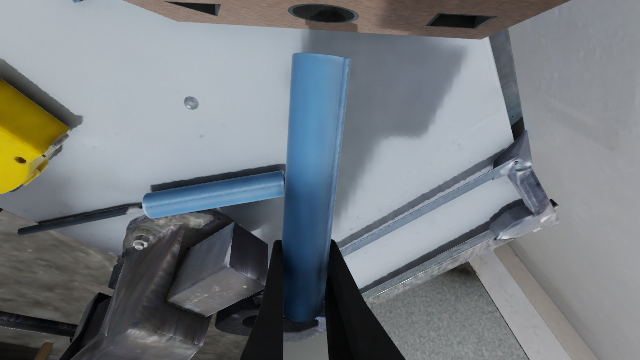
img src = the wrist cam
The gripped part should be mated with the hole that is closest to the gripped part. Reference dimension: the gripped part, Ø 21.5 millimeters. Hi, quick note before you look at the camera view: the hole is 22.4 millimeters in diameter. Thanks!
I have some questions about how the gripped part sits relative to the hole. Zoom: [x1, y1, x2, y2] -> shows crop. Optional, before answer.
[200, 0, 520, 320]
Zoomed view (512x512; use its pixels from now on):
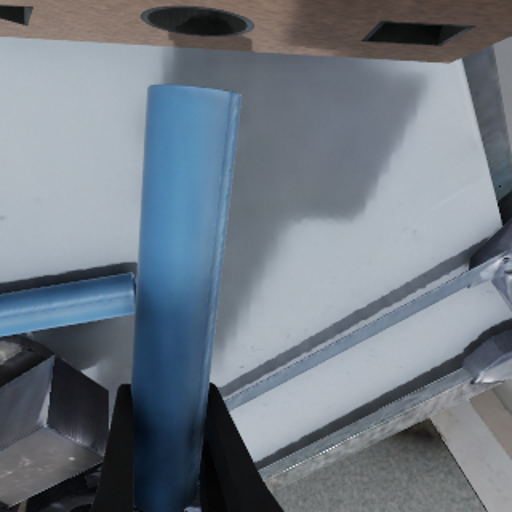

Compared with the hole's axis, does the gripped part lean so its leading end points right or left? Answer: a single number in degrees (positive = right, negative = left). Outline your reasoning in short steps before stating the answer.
Leading end at (194, 91)
50 mm back along its center line: (177, 298)
If it were straight, that would be at (179, 298)
The difference has a component of 2.1 px left
At about 3.83 px/mm, that's 2.1 / 3.83 = 0.5 mm
Its rear end leans asin(0.5 / 50) = 1° that way, so its leading end points right
Answer: 1

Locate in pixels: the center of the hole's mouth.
(197, 22)

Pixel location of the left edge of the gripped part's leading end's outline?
(147, 86)

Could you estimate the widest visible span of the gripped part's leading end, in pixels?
95 px

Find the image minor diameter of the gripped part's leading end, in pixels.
10 px

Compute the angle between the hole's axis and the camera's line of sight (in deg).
77°

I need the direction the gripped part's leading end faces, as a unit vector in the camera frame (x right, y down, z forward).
[0.09, -0.95, -0.31]

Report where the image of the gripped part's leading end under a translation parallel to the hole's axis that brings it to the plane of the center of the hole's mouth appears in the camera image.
(200, 19)
